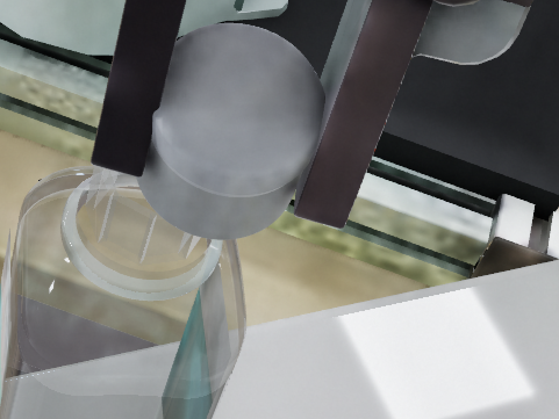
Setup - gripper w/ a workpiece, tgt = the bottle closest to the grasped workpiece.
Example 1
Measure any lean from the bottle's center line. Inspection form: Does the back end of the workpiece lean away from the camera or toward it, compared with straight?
The back end leans 15° toward the camera.
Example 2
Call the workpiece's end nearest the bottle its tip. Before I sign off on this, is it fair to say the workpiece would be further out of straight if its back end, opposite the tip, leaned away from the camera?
No
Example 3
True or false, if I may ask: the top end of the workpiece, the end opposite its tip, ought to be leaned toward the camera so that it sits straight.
False
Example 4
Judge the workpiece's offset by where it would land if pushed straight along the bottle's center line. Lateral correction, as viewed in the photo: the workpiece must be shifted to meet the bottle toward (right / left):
Left
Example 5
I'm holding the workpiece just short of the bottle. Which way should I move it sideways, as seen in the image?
Left.
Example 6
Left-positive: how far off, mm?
-7.4 mm
